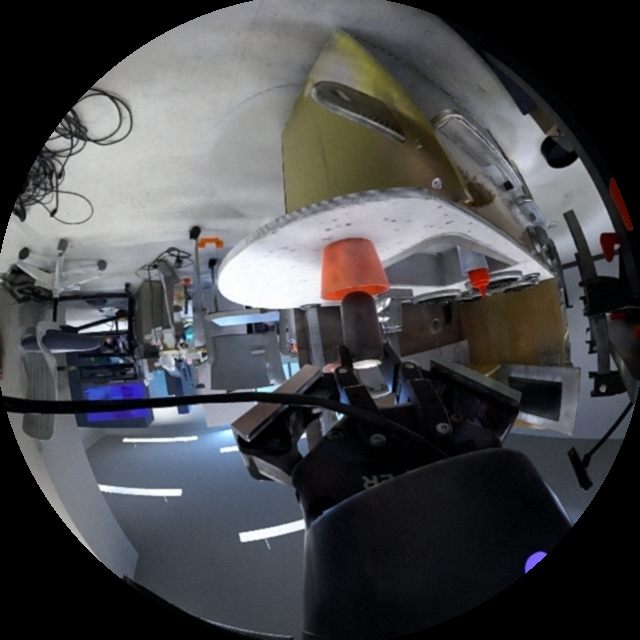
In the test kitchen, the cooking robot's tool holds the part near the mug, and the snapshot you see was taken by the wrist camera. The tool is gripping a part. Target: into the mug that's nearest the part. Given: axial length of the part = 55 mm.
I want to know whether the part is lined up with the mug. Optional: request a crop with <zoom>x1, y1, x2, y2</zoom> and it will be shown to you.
<zoom>290, 240, 420, 370</zoom>
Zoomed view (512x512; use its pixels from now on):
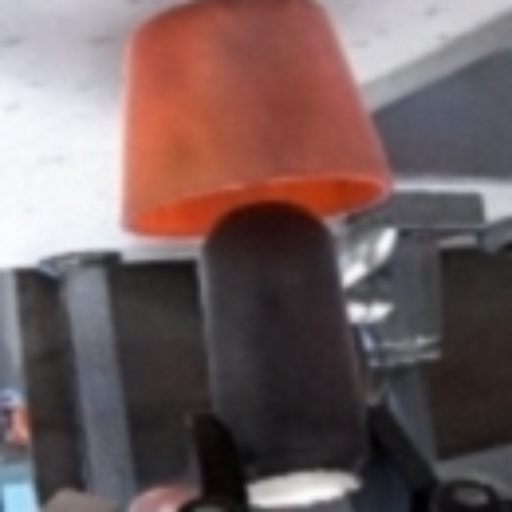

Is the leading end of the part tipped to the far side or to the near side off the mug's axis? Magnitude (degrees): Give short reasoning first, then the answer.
If it were straight, the part would be seen about 81° from end-on
It's seen about 59° from end-on
Its back end leans 81 - 59 = 22° to the near side, so its leading end points to the far side
Final answer: 22° to the far side
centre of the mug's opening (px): (258, 211)
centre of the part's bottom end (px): (264, 233)
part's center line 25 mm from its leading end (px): (280, 342)
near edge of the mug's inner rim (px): (253, 184)
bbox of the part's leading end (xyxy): [204, 199, 323, 263]
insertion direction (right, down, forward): [-0.12, -0.99, 0.09]
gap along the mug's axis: 4.6 mm
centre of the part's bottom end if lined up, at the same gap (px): (261, 233)
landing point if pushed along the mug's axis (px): (260, 211)
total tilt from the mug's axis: 22°
